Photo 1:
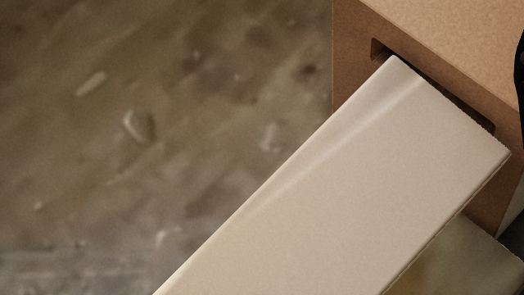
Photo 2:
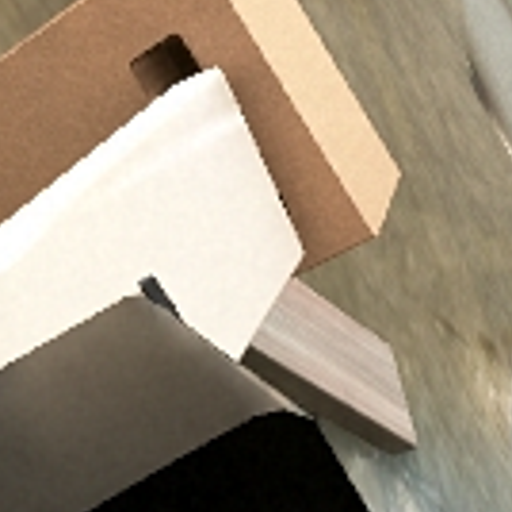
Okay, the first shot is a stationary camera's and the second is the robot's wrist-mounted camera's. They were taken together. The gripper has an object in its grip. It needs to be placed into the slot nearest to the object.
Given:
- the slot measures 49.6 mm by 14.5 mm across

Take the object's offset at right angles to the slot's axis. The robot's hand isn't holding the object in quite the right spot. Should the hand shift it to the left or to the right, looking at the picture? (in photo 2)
It should shift it to the left.

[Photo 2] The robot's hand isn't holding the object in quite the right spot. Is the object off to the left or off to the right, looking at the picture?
It's off to the right.

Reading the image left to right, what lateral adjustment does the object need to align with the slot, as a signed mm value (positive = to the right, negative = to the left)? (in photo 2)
-8 mm

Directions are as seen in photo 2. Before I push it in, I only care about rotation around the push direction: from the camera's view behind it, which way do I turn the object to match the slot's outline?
Counterclockwise

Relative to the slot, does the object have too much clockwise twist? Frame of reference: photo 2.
Yes.

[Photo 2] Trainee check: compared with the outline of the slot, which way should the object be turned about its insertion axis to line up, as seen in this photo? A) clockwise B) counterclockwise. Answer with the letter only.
B

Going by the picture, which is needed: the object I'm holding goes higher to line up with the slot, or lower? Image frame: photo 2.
higher

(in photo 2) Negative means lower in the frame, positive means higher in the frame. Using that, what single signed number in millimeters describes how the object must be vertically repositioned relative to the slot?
+6 mm

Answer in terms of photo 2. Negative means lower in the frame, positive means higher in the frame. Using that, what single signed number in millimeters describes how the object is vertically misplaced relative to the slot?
-6 mm

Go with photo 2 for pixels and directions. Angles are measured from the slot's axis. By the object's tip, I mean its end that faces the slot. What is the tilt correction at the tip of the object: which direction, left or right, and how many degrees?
Left, 3°

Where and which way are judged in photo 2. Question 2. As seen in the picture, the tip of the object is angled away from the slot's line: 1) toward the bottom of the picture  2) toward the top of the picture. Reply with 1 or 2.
2
